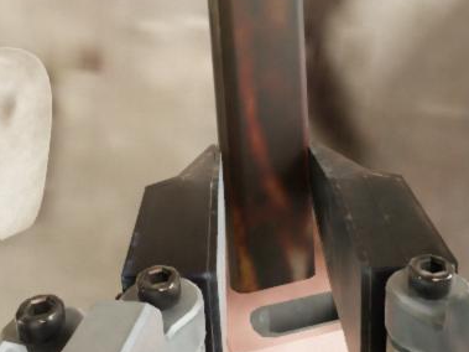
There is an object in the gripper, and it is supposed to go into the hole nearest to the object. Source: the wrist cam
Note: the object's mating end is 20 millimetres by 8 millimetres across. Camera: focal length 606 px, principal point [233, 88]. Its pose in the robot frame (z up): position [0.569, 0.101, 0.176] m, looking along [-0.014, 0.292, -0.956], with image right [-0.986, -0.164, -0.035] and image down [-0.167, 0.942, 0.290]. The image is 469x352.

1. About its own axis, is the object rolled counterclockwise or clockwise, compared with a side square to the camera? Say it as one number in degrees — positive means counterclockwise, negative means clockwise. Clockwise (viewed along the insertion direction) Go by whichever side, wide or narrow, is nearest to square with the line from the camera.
21

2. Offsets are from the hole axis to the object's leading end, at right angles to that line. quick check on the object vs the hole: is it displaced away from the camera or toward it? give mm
away from the camera, 6 mm

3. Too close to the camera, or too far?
Too far.

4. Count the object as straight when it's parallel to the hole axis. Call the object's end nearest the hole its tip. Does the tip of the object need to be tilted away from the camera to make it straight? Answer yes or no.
yes

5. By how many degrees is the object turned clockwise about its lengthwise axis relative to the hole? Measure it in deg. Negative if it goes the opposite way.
-6

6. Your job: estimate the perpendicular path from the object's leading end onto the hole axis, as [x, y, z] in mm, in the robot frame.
[-7.0, -1.7, 6.5]

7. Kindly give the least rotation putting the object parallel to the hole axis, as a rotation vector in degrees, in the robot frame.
[-5, -1, 0]

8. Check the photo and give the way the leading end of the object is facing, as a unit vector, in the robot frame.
[-0.23, 0.97, 0.09]

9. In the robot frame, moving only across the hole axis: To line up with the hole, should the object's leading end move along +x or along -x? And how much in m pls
-x, 0.007 m

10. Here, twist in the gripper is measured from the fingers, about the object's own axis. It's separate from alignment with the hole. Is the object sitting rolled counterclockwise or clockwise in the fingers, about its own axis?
counterclockwise

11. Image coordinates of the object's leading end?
[272, 277]

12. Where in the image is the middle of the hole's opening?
[307, 312]

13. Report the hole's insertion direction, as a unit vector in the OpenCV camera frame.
[0.07, 0.96, 0.29]

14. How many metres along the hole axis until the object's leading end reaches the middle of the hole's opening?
0.004 m

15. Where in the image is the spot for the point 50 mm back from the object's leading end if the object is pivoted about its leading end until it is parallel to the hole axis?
[259, 61]

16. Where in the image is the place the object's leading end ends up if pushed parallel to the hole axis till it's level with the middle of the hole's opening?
[273, 295]
